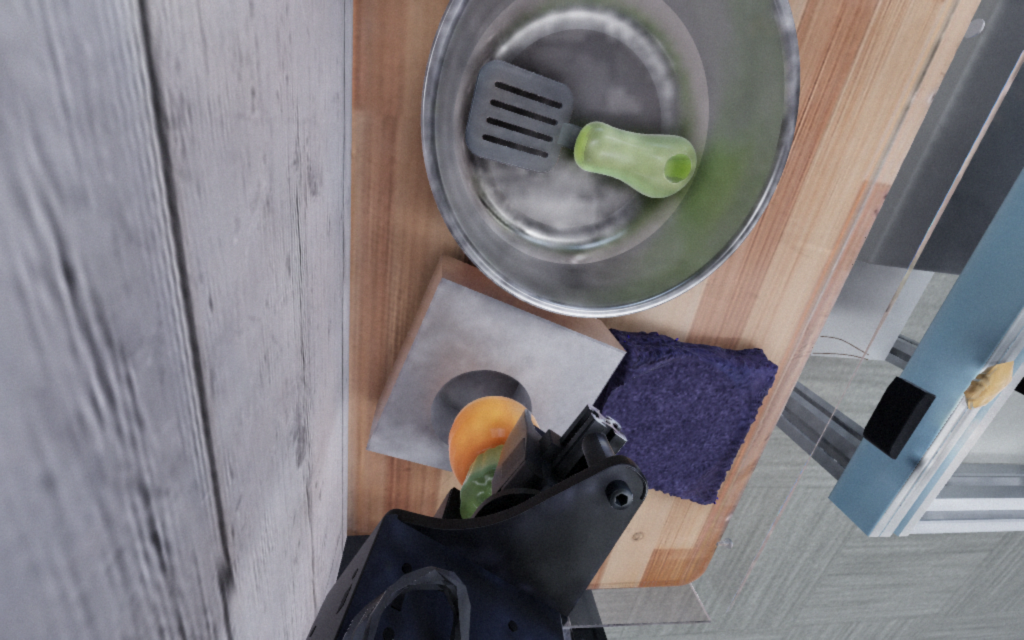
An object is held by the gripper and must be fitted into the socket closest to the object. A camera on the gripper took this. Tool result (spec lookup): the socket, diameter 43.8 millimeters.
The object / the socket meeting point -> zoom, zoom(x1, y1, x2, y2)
zoom(400, 330, 600, 530)
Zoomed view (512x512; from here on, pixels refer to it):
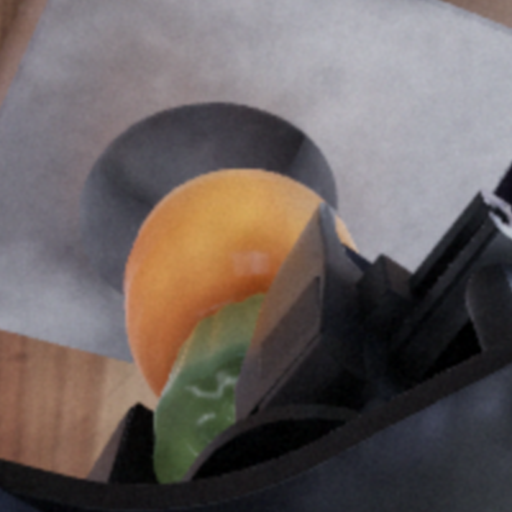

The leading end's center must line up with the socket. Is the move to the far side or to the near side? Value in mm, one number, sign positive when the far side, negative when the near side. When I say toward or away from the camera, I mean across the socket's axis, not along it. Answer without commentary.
-9.3

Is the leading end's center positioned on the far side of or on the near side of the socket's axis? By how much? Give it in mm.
Far side, 9.3 mm

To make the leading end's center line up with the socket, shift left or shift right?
Left

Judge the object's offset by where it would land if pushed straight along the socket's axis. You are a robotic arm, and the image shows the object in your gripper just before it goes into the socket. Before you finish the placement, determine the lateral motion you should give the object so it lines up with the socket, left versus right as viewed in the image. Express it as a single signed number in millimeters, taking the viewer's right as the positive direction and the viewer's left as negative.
-3.5 mm

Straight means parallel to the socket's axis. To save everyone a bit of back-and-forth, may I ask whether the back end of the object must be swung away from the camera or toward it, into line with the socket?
Away

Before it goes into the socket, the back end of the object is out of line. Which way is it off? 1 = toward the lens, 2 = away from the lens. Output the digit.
1
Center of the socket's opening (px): (210, 214)
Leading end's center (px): (238, 261)
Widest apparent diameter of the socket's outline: 260 px
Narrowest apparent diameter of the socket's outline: 212 px
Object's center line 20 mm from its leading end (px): (252, 332)
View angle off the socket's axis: 37.2 deg
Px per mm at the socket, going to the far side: 4.8
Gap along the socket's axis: 1.9 mm
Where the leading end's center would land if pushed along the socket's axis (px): (237, 254)
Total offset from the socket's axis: 9.9 mm
